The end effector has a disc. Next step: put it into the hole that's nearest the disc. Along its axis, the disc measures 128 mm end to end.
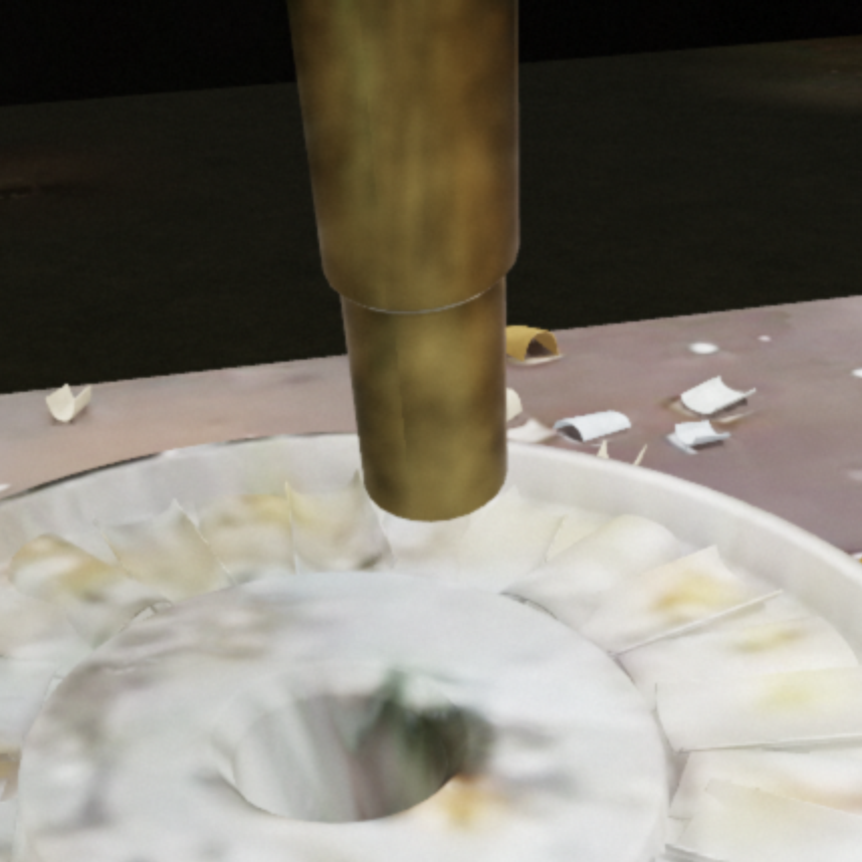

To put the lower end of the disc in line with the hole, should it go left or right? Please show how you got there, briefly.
Bottom at [435, 475], hole at [338, 735]
Gap along the axis ≈ 25.0 mm
Pushed straight in, it lands at [429, 694]
Its miss has a component of 91.6 px right
Scale that way ≈ 9.77 px/mm
Offset = 91.6 / 9.77 = 9.4 mm
Answer: left
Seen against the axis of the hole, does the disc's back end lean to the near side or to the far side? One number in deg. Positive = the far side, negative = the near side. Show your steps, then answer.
If it were straight, the disc would be seen about 63° from end-on
It's seen about 51° from end-on
Its back end leans 63 - 51 = 12° to the near side, so its bottom points to the far side
Answer: -12
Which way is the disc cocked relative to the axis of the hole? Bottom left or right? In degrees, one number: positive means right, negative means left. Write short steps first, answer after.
Bottom at [435, 475]
30 mm back along its center line: [412, 153]
If it were straight, that would be at [444, 118]
The difference has a component of 33.7 px left
At about 13.36 px/mm, that's 33.7 / 13.36 = 2.5 mm
Its back end leans asin(2.5 / 30) = 5° that way, so its bottom points right
Answer: +5
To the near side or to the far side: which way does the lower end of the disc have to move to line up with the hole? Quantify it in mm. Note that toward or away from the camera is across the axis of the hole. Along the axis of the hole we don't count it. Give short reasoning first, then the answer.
Bottom at [435, 475], hole at [338, 735]
Gap along the axis ≈ 25.0 mm
Pushed straight in, it lands at [429, 694]
Its miss has a component of 40.7 px to the far side
Scale that way ≈ 5.93 px/mm
Offset = 40.7 / 5.93 = 6.9 mm
Answer: near side, 6.9 mm
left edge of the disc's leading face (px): [363, 481]
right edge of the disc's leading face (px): [507, 469]
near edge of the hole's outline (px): [334, 819]
